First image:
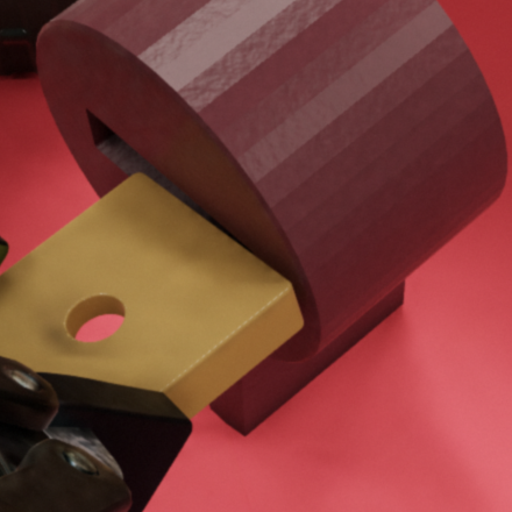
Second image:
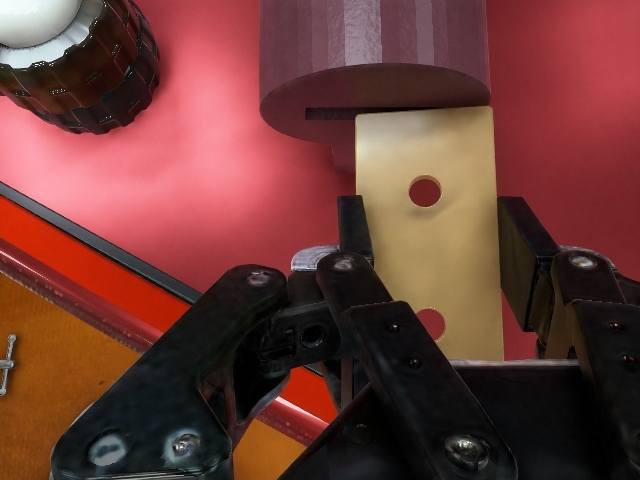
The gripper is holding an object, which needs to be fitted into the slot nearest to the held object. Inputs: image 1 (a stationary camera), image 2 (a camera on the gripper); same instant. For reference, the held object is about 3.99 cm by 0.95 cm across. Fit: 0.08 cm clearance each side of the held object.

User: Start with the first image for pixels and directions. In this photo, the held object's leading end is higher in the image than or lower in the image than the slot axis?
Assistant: Lower
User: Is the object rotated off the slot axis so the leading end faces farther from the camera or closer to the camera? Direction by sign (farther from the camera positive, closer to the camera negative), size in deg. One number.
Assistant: 0
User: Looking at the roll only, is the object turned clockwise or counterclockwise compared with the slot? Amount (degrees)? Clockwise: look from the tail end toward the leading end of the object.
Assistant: Counterclockwise, 12 deg
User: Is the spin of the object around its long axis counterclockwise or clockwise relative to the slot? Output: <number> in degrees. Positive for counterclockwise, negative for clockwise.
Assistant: 12
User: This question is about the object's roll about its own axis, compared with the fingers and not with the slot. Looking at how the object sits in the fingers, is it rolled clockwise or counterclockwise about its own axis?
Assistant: Counterclockwise
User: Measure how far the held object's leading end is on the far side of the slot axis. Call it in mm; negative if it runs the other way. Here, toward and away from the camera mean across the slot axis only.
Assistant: -10.0
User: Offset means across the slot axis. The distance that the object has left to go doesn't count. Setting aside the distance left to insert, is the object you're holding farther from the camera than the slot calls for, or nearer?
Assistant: Nearer
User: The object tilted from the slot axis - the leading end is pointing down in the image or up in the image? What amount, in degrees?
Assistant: Down, 1 deg
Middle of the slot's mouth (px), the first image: (171, 198)
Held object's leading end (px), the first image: (221, 244)
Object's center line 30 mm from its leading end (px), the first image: (75, 359)
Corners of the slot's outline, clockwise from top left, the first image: (85, 107), (254, 253), (260, 291), (95, 146)
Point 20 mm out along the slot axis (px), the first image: (78, 272)
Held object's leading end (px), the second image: (422, 114)
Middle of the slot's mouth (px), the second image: (373, 113)
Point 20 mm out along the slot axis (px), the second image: (375, 177)
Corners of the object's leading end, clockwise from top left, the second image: (354, 113), (492, 104), (488, 116), (358, 124)
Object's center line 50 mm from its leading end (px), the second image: (427, 280)
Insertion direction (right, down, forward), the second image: [-0.02, -0.99, 0.13]
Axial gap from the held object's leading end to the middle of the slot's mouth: 1.6 mm
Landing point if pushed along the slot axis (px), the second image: (422, 109)
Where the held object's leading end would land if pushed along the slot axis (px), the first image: (228, 238)
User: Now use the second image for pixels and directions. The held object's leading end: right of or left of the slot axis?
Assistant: Right
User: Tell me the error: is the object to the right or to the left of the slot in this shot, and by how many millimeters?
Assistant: To the right, 14.7 millimeters
